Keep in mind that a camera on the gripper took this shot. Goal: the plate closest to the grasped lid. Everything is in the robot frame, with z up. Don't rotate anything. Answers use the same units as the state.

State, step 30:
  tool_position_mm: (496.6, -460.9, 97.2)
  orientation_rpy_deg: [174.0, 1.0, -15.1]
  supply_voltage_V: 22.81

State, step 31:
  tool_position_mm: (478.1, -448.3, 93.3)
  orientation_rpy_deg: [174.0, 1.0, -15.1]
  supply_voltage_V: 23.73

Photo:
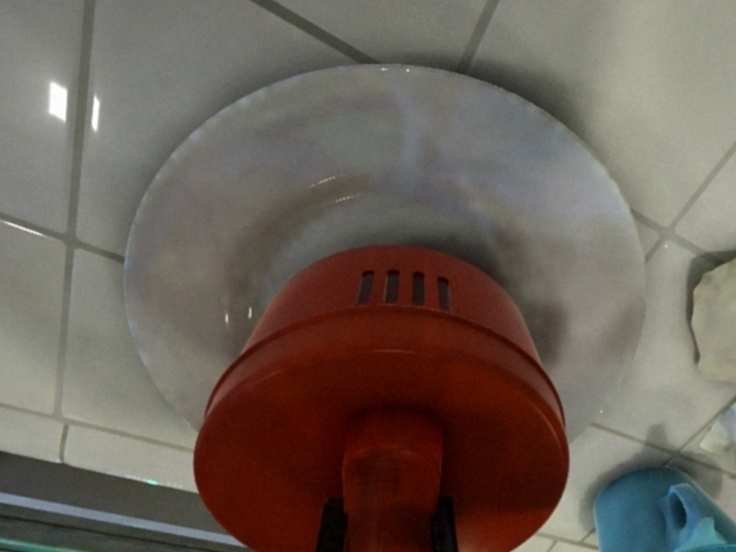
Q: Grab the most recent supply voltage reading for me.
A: 23.73 V
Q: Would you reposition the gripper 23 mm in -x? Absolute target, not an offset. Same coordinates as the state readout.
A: (455.1, -448.3, 93.3)
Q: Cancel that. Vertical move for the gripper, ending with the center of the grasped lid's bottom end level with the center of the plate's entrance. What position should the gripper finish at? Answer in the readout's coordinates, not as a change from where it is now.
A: (478.1, -448.3, 90.9)
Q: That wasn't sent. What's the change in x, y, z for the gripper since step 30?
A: (-18.5, 12.6, -3.9)
